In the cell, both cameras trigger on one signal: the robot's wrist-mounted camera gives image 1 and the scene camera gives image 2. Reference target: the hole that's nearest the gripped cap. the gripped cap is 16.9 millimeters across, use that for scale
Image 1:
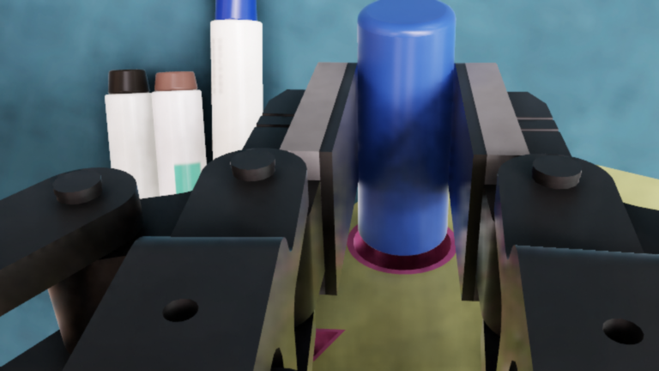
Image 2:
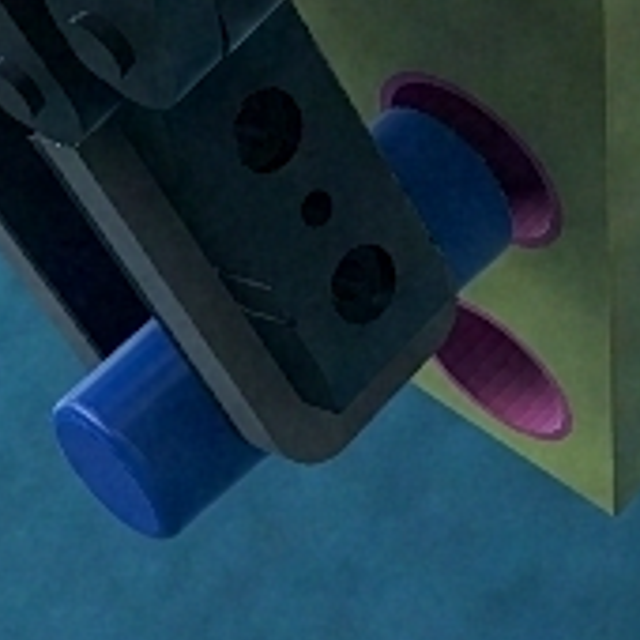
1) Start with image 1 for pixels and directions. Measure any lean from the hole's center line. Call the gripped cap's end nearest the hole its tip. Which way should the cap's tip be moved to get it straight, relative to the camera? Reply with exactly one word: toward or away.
toward
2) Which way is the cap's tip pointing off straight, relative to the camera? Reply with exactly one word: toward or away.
away
